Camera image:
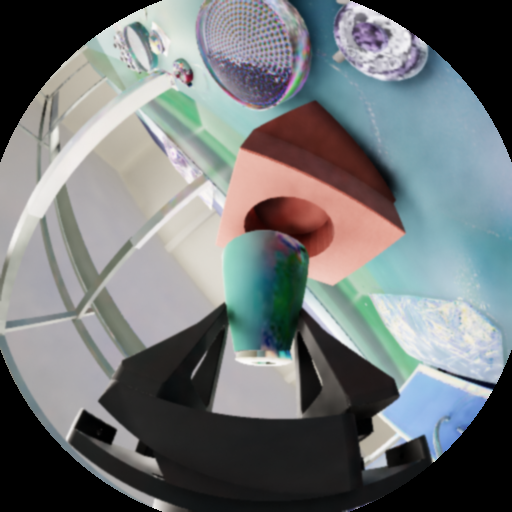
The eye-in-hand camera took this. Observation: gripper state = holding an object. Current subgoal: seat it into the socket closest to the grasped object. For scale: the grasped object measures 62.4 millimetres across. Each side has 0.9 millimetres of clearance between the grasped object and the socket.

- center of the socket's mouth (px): [288, 233]
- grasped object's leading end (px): [265, 258]
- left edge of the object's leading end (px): [225, 255]
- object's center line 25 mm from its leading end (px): [264, 288]
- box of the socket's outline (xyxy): [244, 196, 334, 259]
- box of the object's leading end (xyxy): [225, 228, 305, 280]
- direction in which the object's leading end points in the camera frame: [0.06, -0.77, 0.64]
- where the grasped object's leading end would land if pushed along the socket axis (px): [268, 244]
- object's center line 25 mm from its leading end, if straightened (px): [258, 289]
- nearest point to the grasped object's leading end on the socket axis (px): [286, 248]

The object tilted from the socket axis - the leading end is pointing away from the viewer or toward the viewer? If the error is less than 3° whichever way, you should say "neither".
away

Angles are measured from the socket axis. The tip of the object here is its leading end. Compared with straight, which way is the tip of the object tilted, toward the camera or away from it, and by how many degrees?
Away from the camera, 5°

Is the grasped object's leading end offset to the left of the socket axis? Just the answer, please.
yes

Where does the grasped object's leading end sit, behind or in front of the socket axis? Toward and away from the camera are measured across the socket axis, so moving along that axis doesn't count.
behind

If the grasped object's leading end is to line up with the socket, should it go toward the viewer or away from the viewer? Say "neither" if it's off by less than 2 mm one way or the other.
toward

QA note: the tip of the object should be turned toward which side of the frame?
Right

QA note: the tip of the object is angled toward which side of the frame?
Left
